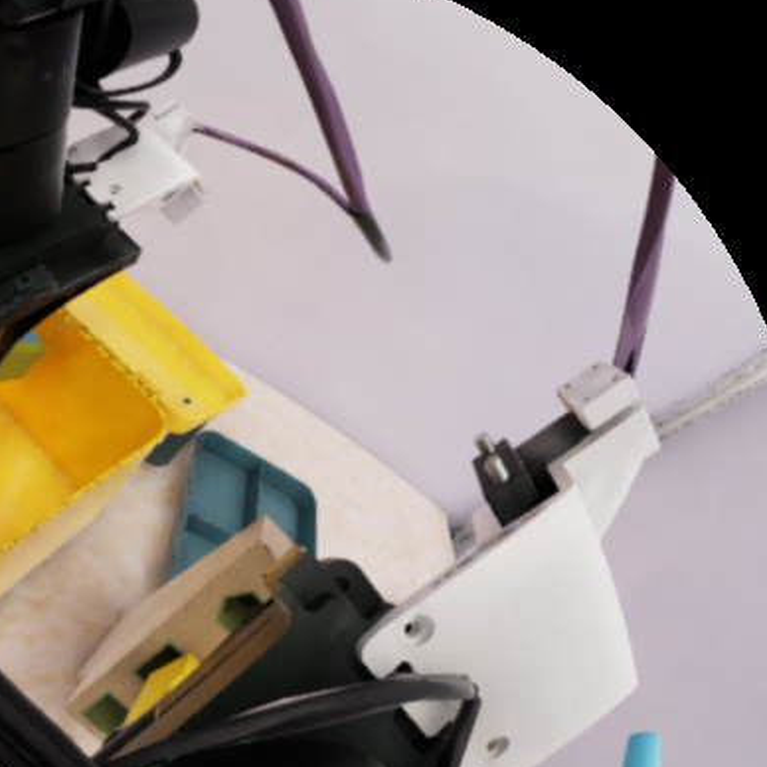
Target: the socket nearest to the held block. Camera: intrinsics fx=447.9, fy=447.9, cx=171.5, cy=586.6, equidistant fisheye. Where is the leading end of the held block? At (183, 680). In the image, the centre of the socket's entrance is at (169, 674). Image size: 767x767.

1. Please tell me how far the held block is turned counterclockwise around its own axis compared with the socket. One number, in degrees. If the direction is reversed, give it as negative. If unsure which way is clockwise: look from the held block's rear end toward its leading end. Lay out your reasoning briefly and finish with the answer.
Across its leading end, its midline runs from (169, 662) to (197, 696)
Matched to the socket, that would run from (167, 664) to (200, 694)
So it's rolled about 9° clockwise
=> -9

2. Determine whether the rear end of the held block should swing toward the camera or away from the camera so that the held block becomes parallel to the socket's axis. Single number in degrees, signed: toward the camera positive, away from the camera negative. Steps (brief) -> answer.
If it were straight, the held block would be seen about 39° from end-on
It's seen about 38° from end-on
Its rear end leans 39 - 38 = 1° toward the camera, so its leading end points away from the camera
=> -1

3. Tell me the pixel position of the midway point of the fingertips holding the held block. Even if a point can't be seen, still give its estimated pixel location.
(156, 743)

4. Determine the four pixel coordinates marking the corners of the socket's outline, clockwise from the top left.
(135, 672), (169, 644), (205, 676), (168, 702)

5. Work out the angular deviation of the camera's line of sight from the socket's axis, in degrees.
39°

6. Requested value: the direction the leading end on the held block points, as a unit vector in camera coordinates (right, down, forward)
[0.25, -0.40, 0.88]

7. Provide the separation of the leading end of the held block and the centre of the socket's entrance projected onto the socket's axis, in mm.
0.5 mm

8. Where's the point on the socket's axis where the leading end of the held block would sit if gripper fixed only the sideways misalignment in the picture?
(169, 675)

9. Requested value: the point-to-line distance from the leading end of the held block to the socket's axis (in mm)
7.8 mm
